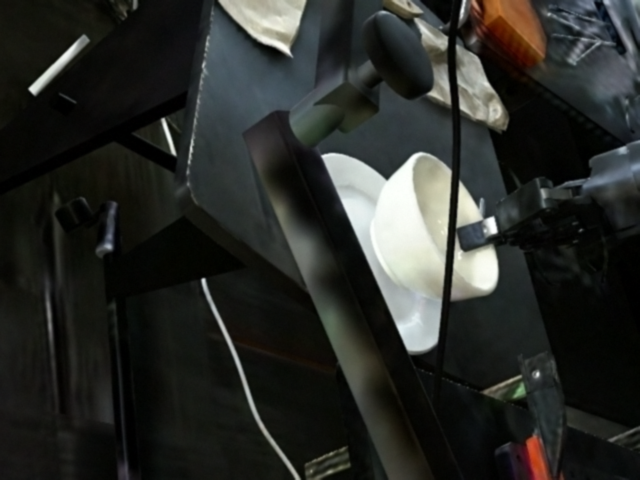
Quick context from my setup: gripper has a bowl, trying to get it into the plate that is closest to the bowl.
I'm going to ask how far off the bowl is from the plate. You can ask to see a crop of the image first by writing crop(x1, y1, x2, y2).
crop(220, 90, 550, 420)
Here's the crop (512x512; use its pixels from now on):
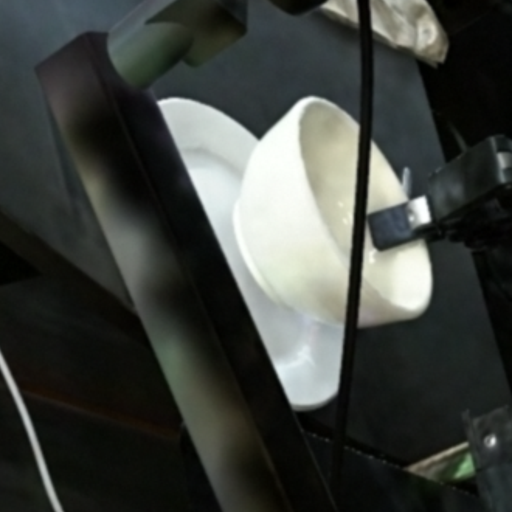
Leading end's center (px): (271, 254)
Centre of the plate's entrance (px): (247, 248)
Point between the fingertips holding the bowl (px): (375, 236)
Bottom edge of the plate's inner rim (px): (328, 390)
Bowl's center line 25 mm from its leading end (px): (308, 235)
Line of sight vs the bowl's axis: 66°
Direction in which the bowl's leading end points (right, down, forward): [-0.78, 0.43, 0.45]
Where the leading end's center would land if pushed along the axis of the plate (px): (257, 262)
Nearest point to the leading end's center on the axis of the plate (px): (261, 240)
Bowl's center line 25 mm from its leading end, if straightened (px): (306, 234)
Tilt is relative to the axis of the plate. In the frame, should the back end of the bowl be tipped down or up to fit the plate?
up
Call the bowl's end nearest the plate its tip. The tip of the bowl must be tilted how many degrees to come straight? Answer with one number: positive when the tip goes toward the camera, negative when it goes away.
-4°
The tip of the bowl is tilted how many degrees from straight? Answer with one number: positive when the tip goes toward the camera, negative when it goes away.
+4°
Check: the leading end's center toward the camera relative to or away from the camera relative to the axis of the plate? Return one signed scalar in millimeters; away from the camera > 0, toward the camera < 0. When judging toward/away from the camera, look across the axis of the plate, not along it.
2.2
